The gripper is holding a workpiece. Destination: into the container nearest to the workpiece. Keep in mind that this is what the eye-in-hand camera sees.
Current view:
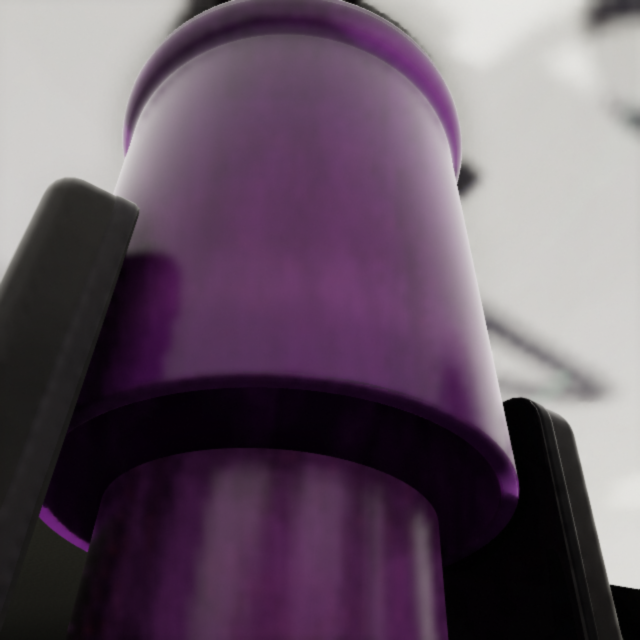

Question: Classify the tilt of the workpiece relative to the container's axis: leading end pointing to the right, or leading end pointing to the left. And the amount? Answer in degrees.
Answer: Right, 1 degree
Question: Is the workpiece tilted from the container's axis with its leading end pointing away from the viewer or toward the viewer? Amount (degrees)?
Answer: Toward, 1 degree
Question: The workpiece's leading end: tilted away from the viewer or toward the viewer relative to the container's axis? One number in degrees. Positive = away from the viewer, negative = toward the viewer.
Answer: -1
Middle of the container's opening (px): [273, 515]
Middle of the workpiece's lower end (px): [270, 527]
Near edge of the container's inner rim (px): [280, 388]
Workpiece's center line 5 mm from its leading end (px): [265, 586]
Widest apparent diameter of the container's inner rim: 461 px
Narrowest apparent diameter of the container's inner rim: 199 px
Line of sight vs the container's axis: 66 degrees
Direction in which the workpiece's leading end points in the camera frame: [0.03, -0.77, 0.63]
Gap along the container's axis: 1 mm
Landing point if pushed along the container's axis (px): [271, 514]
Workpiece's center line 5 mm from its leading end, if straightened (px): [267, 586]
